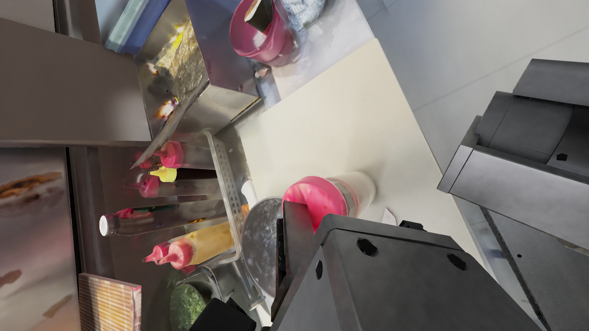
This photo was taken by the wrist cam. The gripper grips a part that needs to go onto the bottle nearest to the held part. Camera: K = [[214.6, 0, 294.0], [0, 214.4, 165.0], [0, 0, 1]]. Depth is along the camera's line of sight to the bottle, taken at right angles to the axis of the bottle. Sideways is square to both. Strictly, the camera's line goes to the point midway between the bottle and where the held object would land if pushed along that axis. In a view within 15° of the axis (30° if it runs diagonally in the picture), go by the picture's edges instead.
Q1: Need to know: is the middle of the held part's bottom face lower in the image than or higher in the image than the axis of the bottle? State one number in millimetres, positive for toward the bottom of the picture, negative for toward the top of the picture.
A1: -3.4
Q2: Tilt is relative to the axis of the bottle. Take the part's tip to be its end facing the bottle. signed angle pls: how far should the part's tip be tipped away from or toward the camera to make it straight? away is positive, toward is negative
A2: +9°
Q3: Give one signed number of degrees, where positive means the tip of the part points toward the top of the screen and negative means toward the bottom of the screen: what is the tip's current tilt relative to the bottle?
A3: 10
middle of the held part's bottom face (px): (317, 206)
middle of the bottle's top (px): (322, 208)
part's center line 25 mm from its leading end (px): (302, 217)
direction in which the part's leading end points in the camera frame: [0.58, -0.20, 0.79]
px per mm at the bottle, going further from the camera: 0.9
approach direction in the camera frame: [0.53, 0.01, 0.85]
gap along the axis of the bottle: 9.3 mm
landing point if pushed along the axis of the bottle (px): (321, 205)
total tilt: 13 degrees
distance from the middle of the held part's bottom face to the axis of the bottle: 3.4 mm
